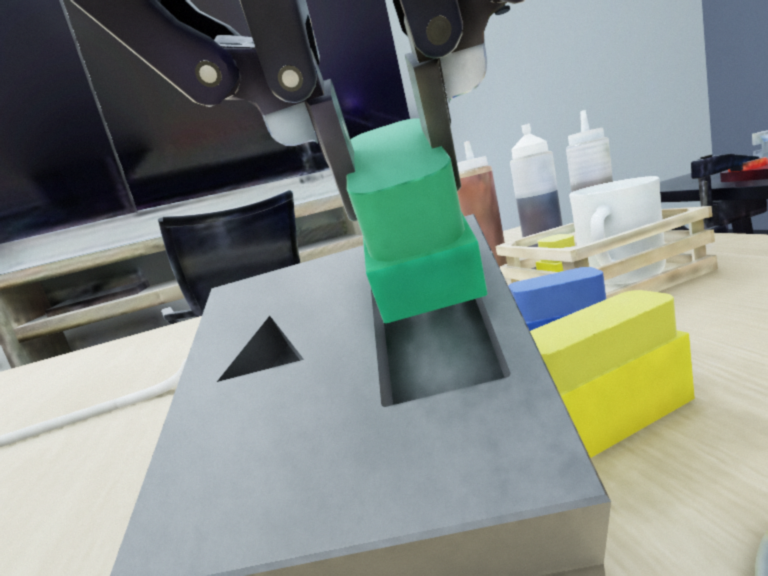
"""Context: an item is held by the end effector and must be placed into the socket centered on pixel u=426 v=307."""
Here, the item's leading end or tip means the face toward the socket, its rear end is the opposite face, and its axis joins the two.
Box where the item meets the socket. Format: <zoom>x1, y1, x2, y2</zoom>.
<zoom>240, 60, 660, 480</zoom>
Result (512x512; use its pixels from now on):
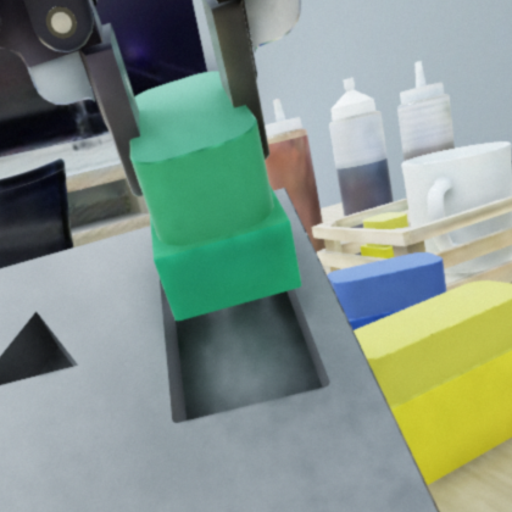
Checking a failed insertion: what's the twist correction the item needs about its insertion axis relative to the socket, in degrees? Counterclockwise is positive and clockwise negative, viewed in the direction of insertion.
-2°
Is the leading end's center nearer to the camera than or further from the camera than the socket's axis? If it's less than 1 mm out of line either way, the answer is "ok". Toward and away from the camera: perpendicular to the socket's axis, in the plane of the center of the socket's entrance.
Further
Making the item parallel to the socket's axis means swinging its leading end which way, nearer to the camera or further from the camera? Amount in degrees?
6° further
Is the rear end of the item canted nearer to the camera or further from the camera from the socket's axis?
Further
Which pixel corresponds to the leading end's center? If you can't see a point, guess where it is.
(219, 240)
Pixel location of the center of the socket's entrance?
(226, 302)
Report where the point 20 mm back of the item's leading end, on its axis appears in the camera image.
(201, 177)
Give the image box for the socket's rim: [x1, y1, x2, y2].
[156, 215, 331, 424]
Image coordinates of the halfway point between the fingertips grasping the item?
(195, 160)
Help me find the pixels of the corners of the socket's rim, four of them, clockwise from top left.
(156, 246), (265, 215), (331, 385), (172, 424)
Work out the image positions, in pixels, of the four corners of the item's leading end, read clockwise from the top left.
(160, 208), (250, 181), (303, 287), (175, 322)
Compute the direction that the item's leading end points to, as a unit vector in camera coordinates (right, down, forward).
[0.27, 0.79, 0.54]
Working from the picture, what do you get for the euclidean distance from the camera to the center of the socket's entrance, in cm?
14.2 cm
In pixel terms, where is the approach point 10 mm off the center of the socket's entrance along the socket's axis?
(218, 274)
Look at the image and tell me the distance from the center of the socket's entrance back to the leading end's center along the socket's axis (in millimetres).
5.6
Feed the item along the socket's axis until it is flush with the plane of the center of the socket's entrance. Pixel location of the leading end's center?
(223, 255)
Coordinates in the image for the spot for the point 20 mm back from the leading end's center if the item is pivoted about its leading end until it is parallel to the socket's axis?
(202, 181)
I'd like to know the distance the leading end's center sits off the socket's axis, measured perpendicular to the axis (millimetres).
20.0
